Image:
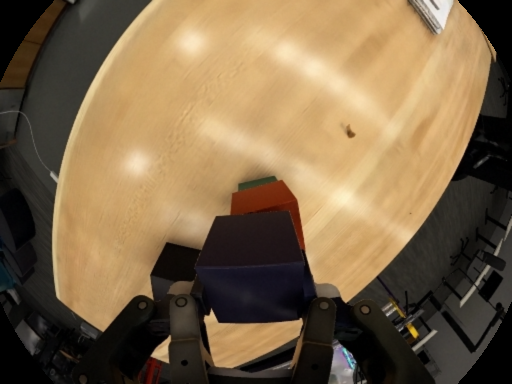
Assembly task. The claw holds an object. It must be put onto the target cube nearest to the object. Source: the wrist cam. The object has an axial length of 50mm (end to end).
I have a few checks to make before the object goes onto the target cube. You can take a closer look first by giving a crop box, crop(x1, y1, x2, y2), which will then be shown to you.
crop(180, 150, 350, 320)
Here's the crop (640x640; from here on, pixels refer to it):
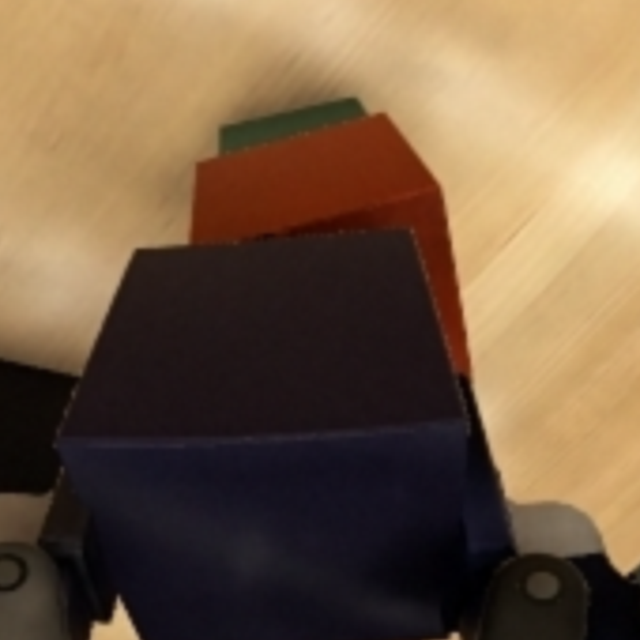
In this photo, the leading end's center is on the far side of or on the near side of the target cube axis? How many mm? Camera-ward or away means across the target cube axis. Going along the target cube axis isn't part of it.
near side, 3 mm
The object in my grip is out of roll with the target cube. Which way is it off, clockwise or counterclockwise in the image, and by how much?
Clockwise, by 8°.
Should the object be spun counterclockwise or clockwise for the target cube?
Counterclockwise
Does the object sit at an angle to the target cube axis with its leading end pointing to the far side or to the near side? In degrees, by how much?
0°
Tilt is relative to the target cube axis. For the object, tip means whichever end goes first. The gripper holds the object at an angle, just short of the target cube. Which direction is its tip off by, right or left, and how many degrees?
Right, 6 degrees
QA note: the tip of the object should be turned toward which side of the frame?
Left
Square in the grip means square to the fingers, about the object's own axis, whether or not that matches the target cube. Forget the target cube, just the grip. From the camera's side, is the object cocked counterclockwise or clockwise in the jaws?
counterclockwise
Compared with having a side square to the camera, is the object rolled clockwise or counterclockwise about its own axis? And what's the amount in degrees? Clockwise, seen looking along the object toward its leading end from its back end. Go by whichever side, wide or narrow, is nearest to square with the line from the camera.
counterclockwise, 8°
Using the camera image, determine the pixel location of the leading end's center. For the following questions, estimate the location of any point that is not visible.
(285, 352)
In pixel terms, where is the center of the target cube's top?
(343, 327)
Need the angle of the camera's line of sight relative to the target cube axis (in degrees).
35°
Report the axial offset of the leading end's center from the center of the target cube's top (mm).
9 mm
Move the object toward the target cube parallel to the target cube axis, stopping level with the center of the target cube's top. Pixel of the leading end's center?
(281, 328)
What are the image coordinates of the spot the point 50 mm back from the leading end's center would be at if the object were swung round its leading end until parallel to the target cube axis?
(317, 560)
